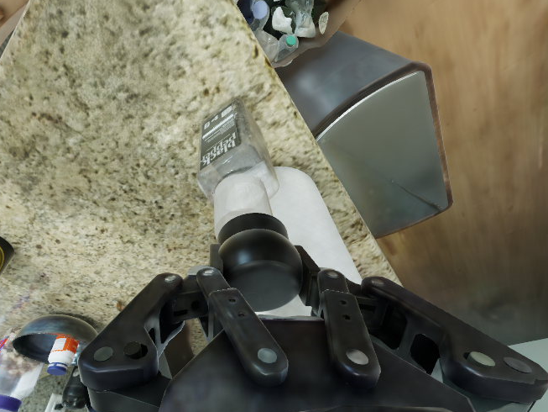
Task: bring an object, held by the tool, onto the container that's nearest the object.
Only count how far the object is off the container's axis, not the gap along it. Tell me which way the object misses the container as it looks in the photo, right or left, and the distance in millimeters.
Right, 4 millimeters
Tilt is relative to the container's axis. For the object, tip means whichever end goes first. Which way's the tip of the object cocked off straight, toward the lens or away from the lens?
Away
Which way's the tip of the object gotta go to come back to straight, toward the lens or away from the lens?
Toward
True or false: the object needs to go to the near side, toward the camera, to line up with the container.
True
